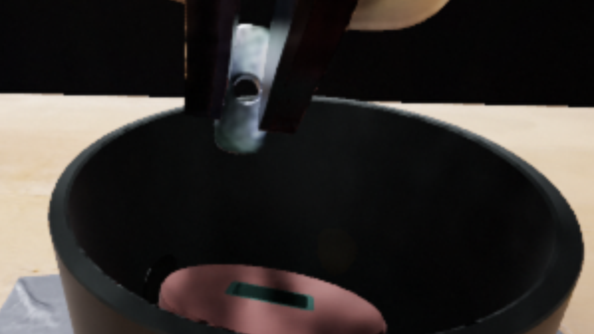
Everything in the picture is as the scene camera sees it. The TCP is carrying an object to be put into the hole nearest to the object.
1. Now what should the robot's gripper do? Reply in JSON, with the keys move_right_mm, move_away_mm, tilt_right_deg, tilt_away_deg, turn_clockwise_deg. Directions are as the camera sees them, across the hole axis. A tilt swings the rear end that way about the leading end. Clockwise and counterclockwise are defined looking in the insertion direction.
{"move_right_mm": 9.9, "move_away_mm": -1.9, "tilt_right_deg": -1, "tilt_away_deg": -1, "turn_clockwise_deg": 12}
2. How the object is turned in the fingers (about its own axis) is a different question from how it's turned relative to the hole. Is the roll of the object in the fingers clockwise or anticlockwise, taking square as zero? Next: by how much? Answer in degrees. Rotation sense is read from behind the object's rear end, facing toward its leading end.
0.9° clockwise
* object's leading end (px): [237, 153]
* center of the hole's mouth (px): [270, 294]
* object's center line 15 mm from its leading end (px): [247, 80]
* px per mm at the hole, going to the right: 5.3
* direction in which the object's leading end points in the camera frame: [-0.14, 0.99, -0.06]
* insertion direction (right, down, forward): [-0.13, 0.99, -0.04]
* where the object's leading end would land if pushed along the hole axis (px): [220, 284]
